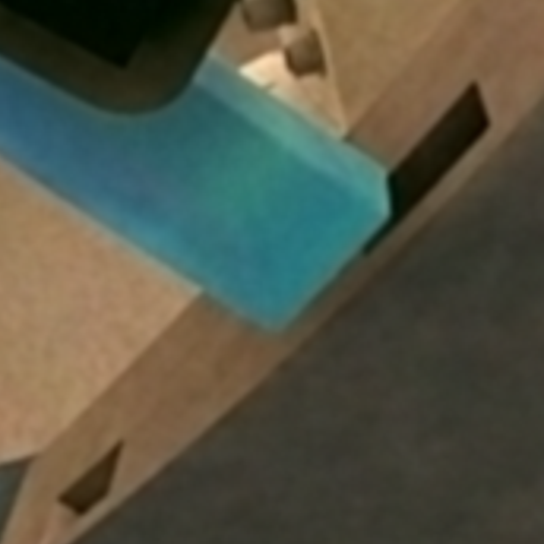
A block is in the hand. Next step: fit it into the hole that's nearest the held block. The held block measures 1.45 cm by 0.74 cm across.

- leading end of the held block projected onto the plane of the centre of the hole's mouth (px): [372, 278]
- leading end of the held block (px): [332, 253]
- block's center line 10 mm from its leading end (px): [230, 188]

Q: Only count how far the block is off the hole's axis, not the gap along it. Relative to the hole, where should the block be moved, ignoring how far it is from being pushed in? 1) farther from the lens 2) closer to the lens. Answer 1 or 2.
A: 1

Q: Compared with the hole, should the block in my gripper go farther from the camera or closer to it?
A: It should go farther from the camera.
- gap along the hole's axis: 4.2 mm

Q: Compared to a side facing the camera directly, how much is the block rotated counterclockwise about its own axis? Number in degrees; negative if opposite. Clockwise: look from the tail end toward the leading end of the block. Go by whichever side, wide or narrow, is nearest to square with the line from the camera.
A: -28
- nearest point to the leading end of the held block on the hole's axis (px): [384, 143]

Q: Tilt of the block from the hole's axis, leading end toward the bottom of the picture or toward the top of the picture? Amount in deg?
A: 0 deg

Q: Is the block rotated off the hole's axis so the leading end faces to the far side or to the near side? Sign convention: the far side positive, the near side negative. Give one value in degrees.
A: 0
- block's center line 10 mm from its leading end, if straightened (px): [231, 188]

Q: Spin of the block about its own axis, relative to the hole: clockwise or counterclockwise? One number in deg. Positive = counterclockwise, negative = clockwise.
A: 1
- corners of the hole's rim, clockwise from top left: [475, 77], [491, 125], [363, 260], [360, 204]
